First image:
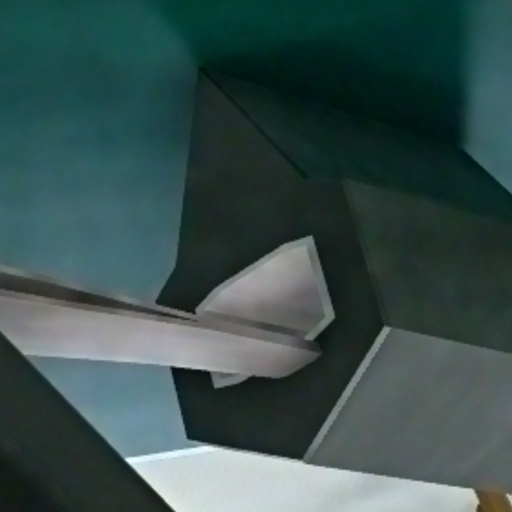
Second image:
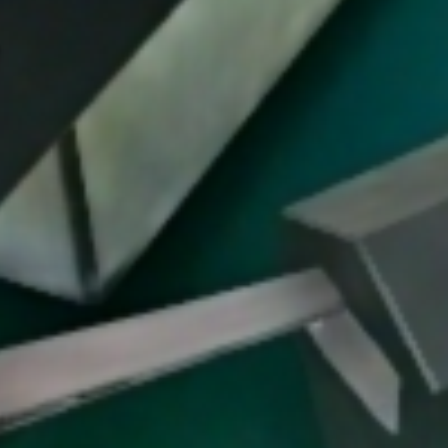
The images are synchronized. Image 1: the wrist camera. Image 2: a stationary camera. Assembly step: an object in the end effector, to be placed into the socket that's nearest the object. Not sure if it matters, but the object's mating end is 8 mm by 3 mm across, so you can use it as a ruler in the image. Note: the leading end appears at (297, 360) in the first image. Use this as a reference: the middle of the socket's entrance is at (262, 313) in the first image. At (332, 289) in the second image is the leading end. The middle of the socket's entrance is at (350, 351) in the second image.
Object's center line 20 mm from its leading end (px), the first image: (154, 336)
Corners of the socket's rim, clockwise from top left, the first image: (201, 303), (303, 238), (327, 323), (222, 385)
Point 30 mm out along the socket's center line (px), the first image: (12, 259)
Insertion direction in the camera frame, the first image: [0.77, 0.21, 0.61]
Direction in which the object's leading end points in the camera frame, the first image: [0.69, 0.18, 0.70]
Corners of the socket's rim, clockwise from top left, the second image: (311, 273), (393, 370), (389, 429), (311, 333)
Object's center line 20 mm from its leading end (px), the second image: (123, 353)
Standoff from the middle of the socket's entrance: 0 mm
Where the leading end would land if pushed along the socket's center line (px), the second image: (335, 288)
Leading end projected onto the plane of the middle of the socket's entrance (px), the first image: (300, 360)
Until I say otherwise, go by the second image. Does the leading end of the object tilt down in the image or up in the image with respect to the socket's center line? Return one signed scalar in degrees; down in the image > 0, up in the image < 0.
7
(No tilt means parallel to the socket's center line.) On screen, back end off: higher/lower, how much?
Higher, 7°
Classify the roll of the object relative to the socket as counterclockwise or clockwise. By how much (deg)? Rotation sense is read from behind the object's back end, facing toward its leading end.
2° counterclockwise
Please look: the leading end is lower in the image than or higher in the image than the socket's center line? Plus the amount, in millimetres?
6 mm higher
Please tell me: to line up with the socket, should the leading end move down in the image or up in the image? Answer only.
Down
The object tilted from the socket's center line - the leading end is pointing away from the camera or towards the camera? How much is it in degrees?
1° away
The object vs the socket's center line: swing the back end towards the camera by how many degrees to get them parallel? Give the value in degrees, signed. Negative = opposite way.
-1
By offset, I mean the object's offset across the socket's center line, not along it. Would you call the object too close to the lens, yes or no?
Yes
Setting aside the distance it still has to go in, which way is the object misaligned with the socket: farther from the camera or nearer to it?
Nearer
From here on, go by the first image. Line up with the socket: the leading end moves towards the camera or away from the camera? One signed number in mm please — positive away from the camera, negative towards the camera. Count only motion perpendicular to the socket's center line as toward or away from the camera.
6
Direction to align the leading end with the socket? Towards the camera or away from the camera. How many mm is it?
6 mm away
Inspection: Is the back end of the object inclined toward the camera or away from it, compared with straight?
The back end is inclined 7° toward the camera.
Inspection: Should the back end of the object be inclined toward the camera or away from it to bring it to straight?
The back end should be inclined 7° away from the camera.
